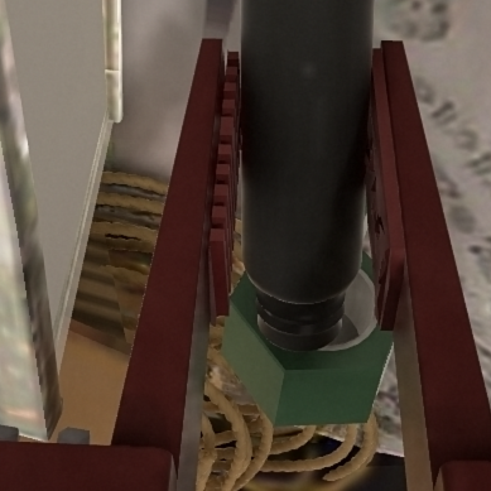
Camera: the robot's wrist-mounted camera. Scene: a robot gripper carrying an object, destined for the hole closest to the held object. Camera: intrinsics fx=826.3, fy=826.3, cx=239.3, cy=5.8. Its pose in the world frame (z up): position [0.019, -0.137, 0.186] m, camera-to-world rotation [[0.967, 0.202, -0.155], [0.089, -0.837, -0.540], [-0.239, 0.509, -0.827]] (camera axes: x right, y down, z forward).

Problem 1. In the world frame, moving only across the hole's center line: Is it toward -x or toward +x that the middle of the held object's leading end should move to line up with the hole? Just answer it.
+x
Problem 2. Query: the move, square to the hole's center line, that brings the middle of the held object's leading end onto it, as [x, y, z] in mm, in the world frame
[3.0, 0.0, -14.3]
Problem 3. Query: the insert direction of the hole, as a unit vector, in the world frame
[0.00, -1.00, 0.00]
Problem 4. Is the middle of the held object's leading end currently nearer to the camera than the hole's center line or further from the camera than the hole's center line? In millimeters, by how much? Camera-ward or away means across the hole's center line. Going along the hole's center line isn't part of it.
14 mm nearer
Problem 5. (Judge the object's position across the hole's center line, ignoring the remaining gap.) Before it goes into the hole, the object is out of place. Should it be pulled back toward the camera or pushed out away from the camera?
Pushed out
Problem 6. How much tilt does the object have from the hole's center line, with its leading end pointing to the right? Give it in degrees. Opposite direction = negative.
9
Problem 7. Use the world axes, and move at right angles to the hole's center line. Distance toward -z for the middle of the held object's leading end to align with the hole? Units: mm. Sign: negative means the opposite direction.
14
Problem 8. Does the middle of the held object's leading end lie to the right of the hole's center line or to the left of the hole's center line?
Left
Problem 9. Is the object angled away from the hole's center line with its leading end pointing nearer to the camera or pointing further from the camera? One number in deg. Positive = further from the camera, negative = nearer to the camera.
-12
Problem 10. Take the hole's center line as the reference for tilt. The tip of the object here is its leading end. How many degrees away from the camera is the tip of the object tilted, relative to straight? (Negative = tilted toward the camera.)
-12°
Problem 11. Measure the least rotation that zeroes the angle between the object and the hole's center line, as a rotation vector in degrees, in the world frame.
[12, 0, -9]
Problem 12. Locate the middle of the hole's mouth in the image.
(319, 296)
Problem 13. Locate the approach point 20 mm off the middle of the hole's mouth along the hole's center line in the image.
(333, 234)
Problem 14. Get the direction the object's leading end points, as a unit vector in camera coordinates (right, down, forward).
[0.01, 0.94, 0.33]
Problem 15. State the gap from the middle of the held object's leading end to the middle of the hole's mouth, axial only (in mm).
8
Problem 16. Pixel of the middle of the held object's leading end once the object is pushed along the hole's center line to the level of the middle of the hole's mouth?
(294, 348)
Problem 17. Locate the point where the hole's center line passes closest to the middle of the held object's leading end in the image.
(325, 272)
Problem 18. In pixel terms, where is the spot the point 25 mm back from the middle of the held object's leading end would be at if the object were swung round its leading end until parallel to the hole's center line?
(316, 238)
